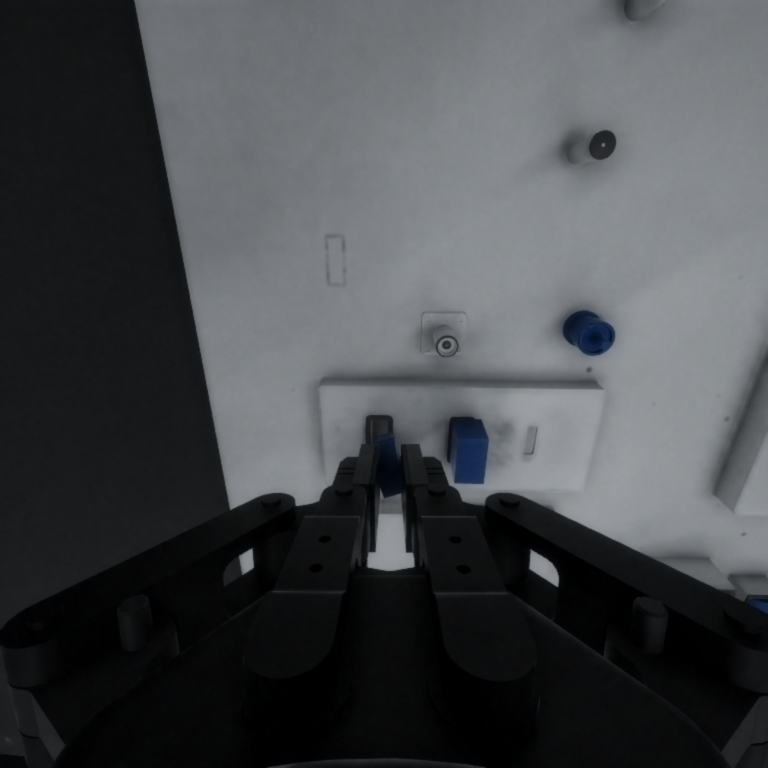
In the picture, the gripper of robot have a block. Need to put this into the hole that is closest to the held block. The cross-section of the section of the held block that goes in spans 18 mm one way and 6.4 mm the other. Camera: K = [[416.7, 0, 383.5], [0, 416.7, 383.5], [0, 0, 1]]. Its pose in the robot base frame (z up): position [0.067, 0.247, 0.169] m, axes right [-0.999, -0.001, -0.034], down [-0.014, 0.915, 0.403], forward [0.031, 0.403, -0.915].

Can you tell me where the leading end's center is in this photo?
(390, 453)
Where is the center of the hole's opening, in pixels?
(379, 439)
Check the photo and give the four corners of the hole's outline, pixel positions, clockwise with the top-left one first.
(370, 419), (388, 419), (387, 458), (370, 458)
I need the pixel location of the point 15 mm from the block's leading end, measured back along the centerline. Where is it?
(390, 468)
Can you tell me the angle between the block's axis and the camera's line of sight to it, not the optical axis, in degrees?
23
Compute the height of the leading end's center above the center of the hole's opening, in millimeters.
7
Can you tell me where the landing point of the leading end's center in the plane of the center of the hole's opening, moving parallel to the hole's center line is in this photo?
(391, 443)
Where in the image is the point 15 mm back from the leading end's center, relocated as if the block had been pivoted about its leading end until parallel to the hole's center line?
(389, 475)
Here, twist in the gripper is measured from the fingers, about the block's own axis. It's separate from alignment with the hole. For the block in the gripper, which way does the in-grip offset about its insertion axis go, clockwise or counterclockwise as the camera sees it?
counterclockwise
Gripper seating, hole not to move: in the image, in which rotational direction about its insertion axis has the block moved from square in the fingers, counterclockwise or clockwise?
Counterclockwise
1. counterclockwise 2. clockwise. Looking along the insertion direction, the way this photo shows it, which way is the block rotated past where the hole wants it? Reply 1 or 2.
1
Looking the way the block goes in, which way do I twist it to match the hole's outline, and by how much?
Clockwise, 19°
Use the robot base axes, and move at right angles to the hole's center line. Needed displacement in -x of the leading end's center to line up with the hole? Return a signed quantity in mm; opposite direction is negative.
-5
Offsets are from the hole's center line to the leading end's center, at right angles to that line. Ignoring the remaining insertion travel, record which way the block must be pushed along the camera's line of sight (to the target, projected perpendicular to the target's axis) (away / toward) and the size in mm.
Toward, 2 mm
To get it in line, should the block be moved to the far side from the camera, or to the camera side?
To the camera side, 2 mm.
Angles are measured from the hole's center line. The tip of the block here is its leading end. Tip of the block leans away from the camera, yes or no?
Yes
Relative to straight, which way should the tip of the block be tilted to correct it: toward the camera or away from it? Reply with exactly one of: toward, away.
toward
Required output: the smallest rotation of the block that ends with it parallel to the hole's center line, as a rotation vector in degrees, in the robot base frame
[-10, 1, 0]
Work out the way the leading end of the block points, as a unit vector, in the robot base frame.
[0.02, 0.18, -0.98]
